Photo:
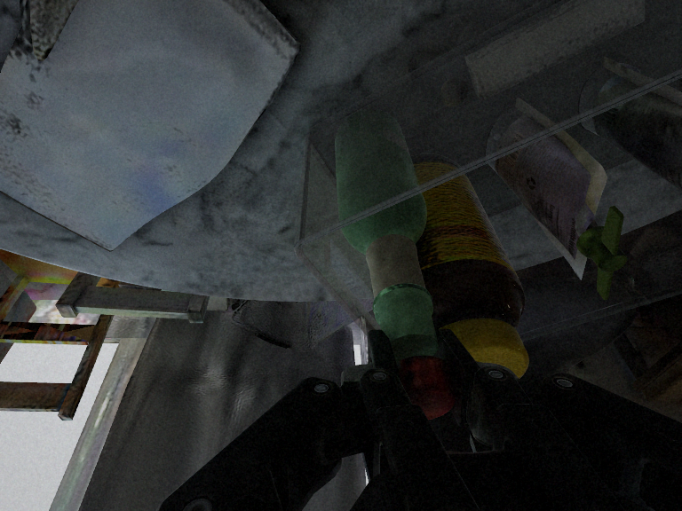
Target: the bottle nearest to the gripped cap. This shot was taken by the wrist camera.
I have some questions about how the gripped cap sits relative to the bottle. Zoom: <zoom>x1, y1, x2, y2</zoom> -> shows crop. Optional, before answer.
<zoom>360, 310, 490, 440</zoom>
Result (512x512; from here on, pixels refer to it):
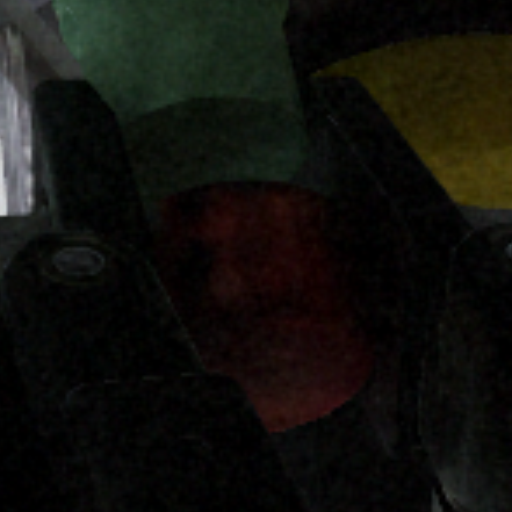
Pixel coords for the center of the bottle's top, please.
(203, 159)
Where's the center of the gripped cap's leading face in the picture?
(224, 250)
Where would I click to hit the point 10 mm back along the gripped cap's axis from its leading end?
(245, 345)
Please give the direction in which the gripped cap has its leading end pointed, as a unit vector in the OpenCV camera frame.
[-0.05, -0.65, 0.76]
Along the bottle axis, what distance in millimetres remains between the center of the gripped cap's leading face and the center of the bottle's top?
10 mm
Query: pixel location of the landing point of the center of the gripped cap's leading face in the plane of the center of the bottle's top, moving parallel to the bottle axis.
(205, 158)
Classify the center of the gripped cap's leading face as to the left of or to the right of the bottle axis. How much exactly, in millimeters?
0 mm
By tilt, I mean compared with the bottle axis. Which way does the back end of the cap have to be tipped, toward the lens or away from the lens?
Away from the lens
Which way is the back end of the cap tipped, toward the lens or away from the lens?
Toward the lens
